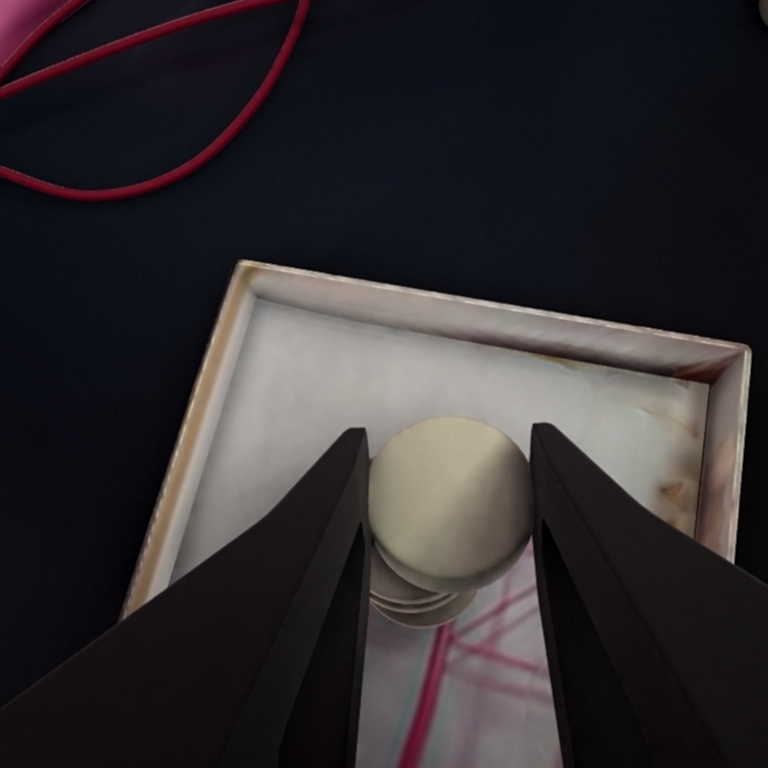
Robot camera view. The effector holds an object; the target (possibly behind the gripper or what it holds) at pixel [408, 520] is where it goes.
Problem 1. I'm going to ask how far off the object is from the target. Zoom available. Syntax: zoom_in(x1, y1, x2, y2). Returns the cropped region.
zoom_in(230, 310, 640, 720)
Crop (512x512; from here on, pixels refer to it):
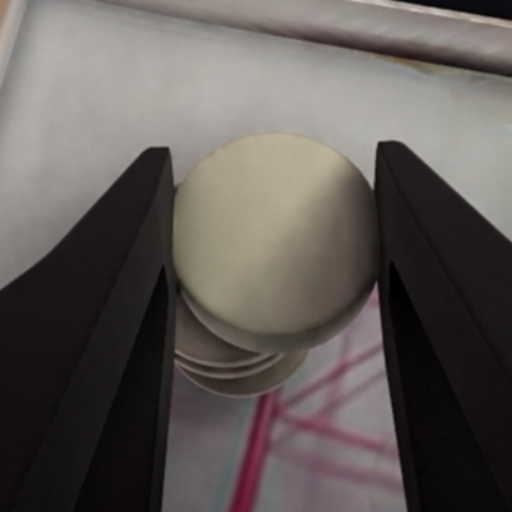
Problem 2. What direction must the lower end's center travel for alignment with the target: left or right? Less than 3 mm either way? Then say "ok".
left
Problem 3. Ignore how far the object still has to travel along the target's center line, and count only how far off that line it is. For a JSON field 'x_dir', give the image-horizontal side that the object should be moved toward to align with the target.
left
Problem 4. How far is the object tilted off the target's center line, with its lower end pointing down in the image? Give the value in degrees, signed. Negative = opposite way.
10
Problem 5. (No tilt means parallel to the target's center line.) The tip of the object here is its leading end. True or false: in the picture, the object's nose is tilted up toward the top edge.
False
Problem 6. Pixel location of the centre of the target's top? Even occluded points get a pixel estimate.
[222, 263]
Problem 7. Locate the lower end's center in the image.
[275, 254]
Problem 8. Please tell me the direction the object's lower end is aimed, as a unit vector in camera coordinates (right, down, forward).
[0.08, 0.48, 0.87]
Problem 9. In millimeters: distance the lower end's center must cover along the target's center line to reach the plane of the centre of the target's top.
Can't tell exactly when looking along the axis: roughly 0 to 13 mm. A look from the side would help.
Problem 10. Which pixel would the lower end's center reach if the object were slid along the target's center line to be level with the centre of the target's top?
[275, 262]
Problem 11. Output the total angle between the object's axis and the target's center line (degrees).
10°
